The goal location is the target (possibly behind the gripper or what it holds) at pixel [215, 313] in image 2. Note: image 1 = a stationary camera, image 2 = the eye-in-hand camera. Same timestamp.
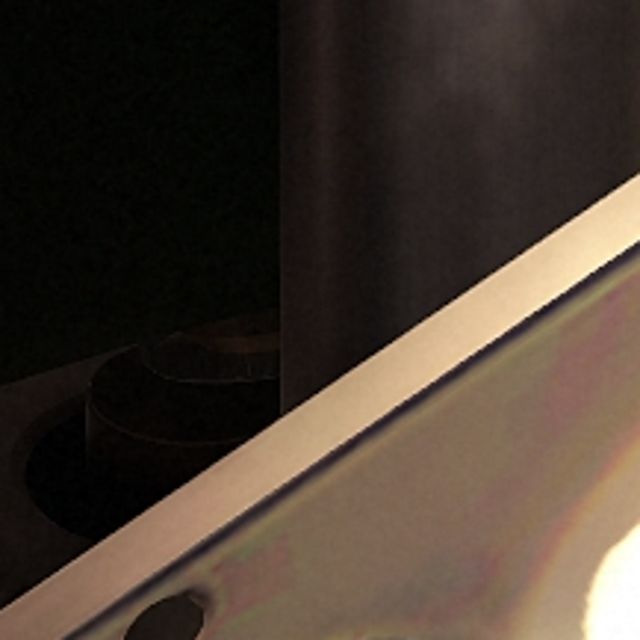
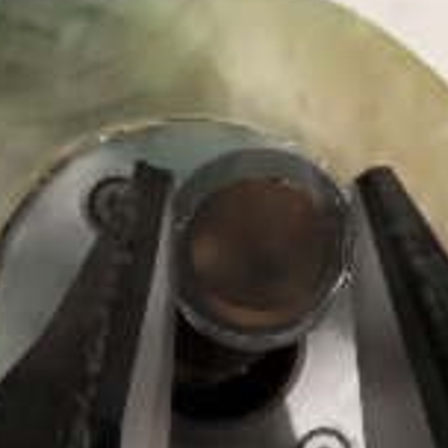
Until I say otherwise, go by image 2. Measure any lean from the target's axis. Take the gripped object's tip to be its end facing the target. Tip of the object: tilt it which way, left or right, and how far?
16° to the left
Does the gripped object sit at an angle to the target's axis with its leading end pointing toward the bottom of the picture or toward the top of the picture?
Up
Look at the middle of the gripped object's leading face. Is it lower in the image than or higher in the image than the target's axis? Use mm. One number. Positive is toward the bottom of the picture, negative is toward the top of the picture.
-6
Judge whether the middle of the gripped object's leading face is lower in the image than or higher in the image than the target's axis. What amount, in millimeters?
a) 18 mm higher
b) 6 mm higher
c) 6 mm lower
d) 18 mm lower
b
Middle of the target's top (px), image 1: (197, 386)
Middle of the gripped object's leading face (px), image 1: (289, 334)
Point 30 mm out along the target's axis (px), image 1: (194, 59)
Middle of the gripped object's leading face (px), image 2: (255, 264)
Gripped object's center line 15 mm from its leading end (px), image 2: (259, 242)
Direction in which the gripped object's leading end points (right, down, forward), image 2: [-0.01, 0.45, 0.89]
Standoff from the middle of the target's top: 5 mm
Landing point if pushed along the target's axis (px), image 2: (244, 273)
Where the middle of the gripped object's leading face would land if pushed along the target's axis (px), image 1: (289, 392)
